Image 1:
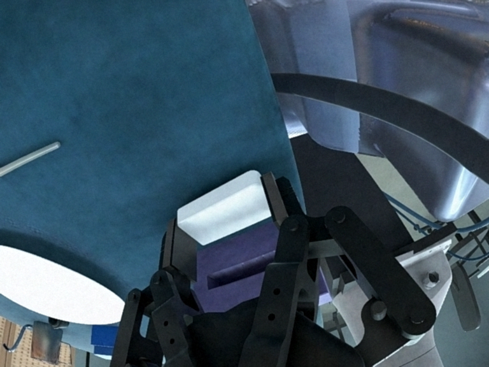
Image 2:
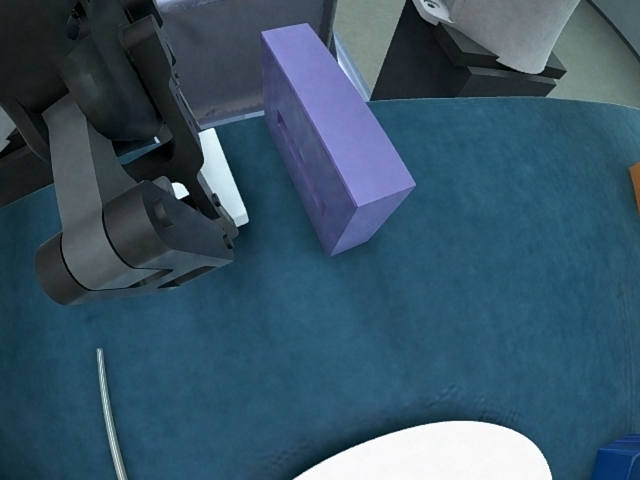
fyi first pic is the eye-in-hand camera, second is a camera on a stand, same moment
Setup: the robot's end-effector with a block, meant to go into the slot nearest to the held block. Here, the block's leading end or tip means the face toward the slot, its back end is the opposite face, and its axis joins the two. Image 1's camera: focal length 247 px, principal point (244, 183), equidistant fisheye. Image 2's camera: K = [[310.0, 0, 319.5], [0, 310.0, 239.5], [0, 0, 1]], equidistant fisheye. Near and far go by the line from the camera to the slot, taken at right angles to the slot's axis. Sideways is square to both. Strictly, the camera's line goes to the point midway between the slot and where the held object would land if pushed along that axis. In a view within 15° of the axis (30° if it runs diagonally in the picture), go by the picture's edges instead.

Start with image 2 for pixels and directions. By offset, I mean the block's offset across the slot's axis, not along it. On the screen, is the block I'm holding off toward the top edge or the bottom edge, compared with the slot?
top
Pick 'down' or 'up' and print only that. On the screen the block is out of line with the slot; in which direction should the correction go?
down
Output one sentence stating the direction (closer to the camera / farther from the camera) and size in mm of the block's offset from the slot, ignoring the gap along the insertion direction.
The block is 23.0 mm farther from the camera.
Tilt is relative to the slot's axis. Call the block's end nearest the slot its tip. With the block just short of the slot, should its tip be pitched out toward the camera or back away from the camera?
Out toward the camera
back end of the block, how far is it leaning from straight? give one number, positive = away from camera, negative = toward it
-2°
